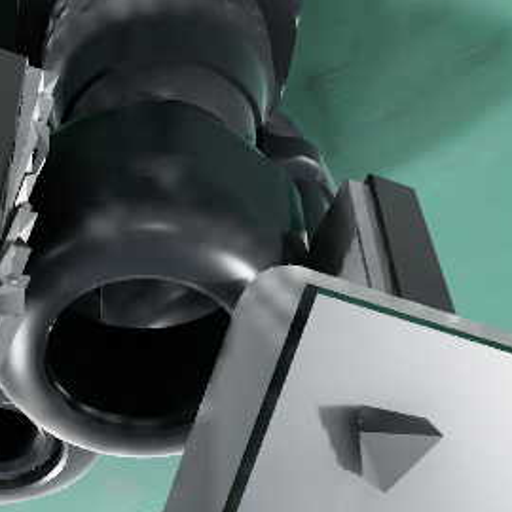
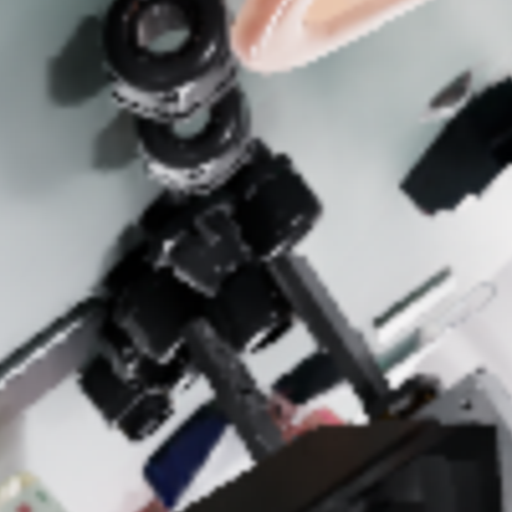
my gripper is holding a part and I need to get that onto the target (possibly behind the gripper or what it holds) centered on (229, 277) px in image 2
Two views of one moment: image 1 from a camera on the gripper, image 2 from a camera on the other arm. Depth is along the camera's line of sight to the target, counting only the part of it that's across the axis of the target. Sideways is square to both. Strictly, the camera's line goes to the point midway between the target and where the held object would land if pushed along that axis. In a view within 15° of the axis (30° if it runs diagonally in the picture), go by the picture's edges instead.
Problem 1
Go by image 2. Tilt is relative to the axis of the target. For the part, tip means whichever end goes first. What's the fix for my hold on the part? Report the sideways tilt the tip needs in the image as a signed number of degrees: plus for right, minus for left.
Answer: -6°

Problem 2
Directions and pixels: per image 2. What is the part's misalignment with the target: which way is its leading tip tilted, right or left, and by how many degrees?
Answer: Right, 6 degrees

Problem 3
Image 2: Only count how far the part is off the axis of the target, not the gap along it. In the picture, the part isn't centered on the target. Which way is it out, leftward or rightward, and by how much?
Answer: Rightward, 2 mm

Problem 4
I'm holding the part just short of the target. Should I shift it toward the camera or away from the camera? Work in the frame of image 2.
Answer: I should shift it toward the camera.

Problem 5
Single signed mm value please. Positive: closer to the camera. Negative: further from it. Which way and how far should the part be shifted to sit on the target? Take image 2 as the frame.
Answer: 7

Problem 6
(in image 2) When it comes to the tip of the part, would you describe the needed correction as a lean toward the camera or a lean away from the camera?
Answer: Toward
